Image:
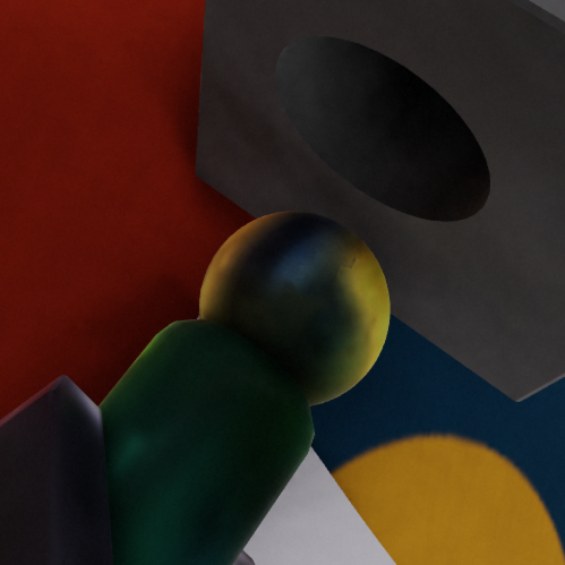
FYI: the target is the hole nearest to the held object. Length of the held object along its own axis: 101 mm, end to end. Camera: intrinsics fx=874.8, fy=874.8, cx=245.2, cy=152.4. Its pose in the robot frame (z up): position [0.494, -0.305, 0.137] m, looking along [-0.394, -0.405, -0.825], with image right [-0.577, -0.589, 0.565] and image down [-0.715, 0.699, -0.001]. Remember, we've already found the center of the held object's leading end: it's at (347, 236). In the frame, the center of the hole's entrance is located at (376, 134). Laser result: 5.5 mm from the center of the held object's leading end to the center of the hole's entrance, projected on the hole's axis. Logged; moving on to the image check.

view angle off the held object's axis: 67.0°
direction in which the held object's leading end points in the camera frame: [0.59, -0.70, 0.39]
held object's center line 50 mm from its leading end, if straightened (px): (116, 549)
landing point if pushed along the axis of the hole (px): (367, 207)
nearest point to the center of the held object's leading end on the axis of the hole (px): (353, 165)
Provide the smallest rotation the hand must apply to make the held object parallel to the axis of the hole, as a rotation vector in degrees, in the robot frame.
[1, 0, 0]
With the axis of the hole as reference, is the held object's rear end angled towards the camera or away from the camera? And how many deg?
away, 0.8°
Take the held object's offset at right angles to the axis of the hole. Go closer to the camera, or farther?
Closer.
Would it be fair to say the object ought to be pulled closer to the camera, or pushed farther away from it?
pulled
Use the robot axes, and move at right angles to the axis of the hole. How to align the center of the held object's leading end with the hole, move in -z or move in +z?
+z
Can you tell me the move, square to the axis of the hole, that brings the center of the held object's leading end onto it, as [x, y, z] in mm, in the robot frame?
[14.2, 0.0, 12.5]
